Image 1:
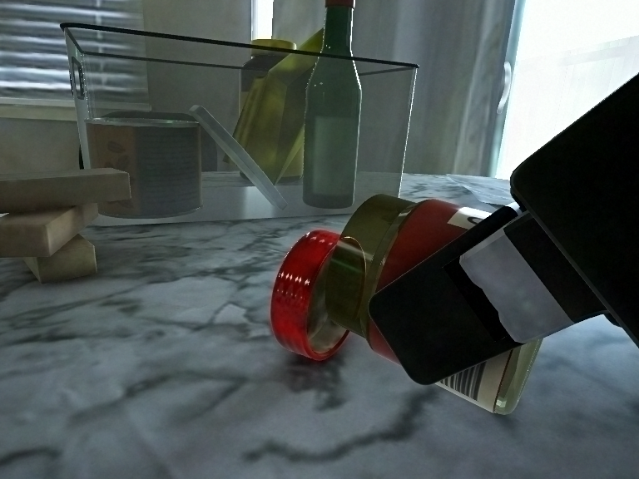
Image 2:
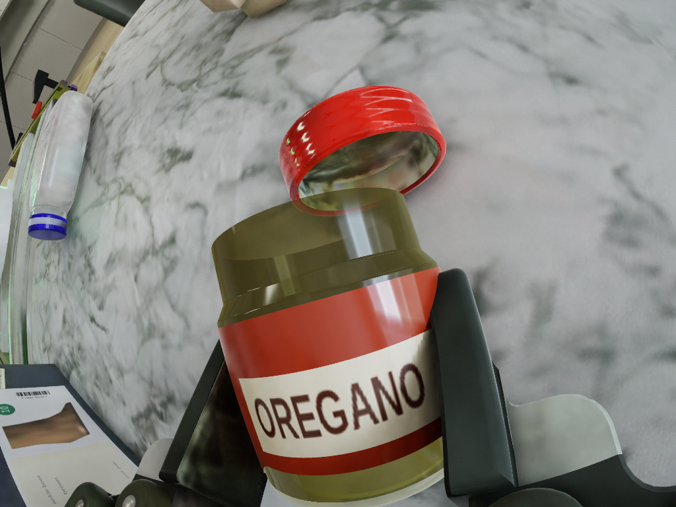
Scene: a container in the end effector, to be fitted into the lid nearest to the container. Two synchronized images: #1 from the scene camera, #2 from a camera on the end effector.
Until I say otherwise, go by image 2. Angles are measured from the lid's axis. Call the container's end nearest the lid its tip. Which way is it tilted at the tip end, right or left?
right
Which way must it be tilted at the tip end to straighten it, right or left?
left
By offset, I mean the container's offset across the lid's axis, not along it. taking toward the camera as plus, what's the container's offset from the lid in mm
+16 mm
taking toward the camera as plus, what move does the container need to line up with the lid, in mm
-16 mm
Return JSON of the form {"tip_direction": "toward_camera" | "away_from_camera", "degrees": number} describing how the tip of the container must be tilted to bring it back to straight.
{"tip_direction": "away_from_camera", "degrees": 6}
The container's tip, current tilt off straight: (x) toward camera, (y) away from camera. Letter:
x
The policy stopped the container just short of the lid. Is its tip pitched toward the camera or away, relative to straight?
Its tip is pitched toward the camera.
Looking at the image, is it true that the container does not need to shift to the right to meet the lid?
No
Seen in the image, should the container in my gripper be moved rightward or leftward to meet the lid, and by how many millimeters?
Rightward, 17 mm
